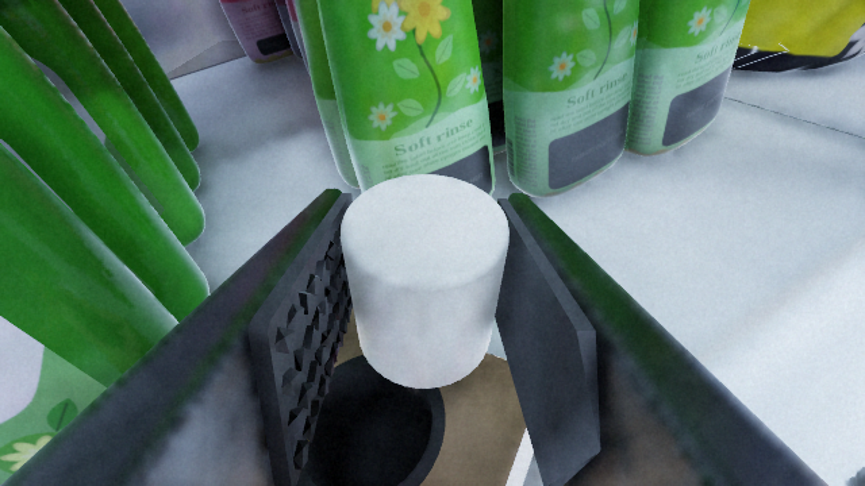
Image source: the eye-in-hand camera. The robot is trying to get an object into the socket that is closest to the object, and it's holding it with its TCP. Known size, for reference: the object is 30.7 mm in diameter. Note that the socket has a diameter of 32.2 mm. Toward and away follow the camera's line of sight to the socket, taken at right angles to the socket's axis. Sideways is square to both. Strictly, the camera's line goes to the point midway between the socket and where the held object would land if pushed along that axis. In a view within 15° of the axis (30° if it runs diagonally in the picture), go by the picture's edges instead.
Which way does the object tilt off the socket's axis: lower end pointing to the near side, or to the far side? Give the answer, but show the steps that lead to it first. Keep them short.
Lower end at (424,328)
30 mm back along its center line: (425,235)
If it were straight, that would be at (395,234)
The difference has a component of 11.4 px to the near side
At about 3.65 px/mm, that's 11.4 / 3.65 = 3.1 mm
Its top leans asin(3.1 / 30) = 6° that way, so its lower end points to the far side
=> far side

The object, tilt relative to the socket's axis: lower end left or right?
left

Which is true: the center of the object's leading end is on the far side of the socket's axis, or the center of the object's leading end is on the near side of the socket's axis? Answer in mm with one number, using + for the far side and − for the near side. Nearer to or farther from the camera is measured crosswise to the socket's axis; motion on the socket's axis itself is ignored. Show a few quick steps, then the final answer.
Lower end at (424,328), socket at (366,423)
Gap along the axis ≈ 15.9 mm
Pushed straight in, it lands at (435,363)
Its miss has a component of 19.1 px to the far side
Scale that way ≈ 3.59 px/mm
Offset = 19.1 / 3.59 = 5.3 mm
=> 5.3

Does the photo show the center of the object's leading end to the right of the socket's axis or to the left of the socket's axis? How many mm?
21.8 mm right

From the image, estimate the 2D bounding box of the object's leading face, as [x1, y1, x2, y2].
[359, 278, 490, 390]

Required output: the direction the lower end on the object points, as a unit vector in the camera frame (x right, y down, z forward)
[-0.01, 0.72, 0.70]

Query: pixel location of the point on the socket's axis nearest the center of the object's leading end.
(345,392)

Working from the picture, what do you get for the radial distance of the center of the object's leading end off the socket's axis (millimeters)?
22.4
